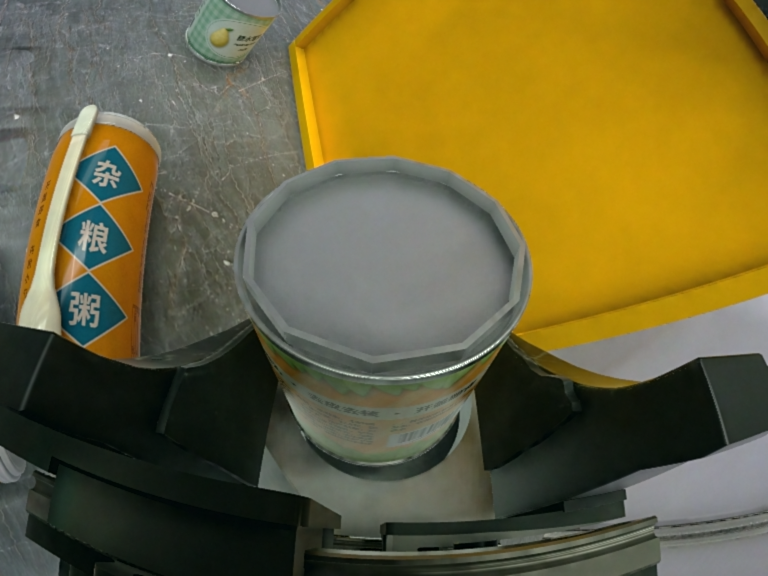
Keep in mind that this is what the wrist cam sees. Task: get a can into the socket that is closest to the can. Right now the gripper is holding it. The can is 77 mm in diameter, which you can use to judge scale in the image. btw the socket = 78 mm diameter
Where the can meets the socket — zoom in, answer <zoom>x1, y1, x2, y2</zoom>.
<zoom>210, 176, 610, 576</zoom>
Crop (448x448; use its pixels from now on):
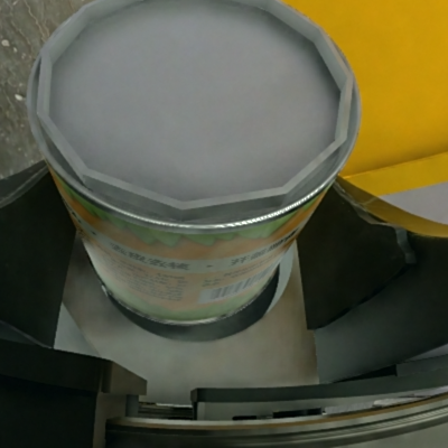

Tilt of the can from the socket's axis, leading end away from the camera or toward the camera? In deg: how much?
0 degrees

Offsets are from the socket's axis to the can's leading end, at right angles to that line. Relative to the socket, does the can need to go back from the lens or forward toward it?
Forward toward the lens, 4.7 mm.

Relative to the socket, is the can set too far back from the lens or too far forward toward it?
Too far back from the lens, 4.7 mm.

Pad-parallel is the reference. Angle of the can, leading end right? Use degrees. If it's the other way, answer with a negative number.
-1

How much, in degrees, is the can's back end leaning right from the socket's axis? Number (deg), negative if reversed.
0
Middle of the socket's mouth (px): (194, 241)
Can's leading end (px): (184, 226)
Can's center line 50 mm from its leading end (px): (190, 153)
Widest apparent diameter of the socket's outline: 200 px
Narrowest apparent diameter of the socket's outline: 183 px
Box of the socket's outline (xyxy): [92, 158, 293, 341]
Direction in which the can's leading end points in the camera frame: [-0.05, 0.62, 0.78]
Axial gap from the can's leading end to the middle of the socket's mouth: 2.8 mm
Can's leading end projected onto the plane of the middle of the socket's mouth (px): (184, 229)
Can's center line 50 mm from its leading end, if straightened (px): (190, 152)
